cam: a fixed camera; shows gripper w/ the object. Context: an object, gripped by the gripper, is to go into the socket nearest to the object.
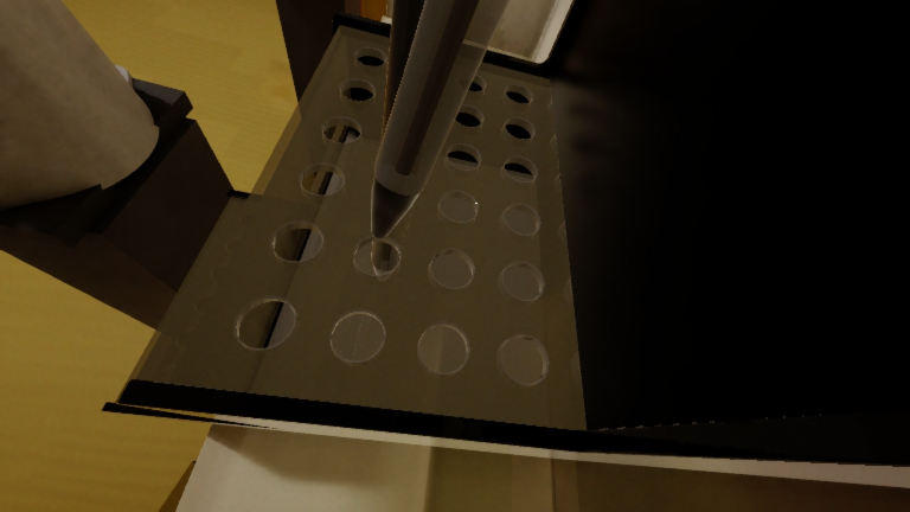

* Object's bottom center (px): x=378, y=235
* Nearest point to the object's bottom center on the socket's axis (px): x=378, y=233
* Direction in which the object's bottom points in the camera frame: [-0.41, 0.68, 0.60]
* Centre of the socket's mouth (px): x=377, y=254
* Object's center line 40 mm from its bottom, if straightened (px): x=383, y=57
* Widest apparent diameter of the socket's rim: 45 px
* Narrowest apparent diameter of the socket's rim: 38 px
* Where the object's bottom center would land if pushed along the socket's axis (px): x=377, y=256
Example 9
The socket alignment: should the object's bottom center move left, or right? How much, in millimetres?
0.0 mm
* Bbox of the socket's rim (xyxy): [354, 236, 399, 274]
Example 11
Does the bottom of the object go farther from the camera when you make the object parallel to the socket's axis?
Yes
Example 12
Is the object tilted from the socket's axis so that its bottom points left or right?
Left
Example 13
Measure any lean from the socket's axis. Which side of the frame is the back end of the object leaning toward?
Right
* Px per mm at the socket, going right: 4.1
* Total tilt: 22°
